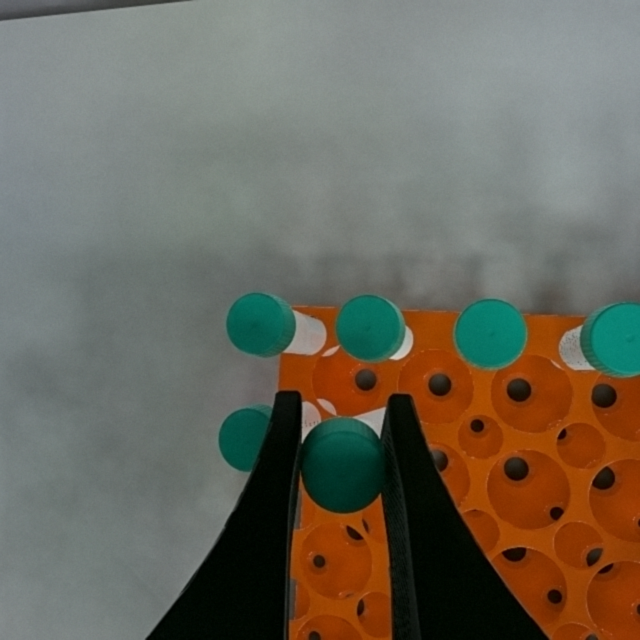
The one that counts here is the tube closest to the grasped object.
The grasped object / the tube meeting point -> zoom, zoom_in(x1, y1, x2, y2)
zoom_in(260, 390, 430, 560)
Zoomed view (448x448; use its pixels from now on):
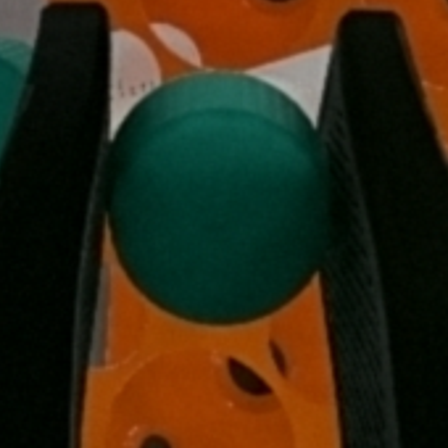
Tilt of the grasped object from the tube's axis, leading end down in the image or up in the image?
up
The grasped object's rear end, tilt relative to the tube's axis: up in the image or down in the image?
down
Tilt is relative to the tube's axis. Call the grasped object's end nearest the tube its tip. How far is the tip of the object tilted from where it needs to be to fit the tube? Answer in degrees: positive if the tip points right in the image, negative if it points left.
-13°
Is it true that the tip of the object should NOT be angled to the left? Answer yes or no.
yes
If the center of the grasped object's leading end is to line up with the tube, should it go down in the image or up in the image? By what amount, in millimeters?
0 mm
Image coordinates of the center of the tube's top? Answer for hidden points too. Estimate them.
(265, 142)
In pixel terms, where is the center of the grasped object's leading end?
(216, 179)
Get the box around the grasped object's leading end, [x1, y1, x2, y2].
[104, 69, 328, 288]
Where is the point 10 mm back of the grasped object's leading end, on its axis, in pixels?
(220, 215)
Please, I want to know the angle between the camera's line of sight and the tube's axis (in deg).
12°
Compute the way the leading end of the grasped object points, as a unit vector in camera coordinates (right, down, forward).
[0.01, -0.08, 1.00]
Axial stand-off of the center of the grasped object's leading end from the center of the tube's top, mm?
Hard to tell when looking along the axis: roughly 25 to 43 mm. A look from the side would settle it.
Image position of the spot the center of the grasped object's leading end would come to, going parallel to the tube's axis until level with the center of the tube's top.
(267, 143)
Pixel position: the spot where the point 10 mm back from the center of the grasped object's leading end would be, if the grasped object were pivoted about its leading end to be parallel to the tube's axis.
(193, 195)
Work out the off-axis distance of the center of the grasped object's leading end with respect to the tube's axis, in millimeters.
0 mm
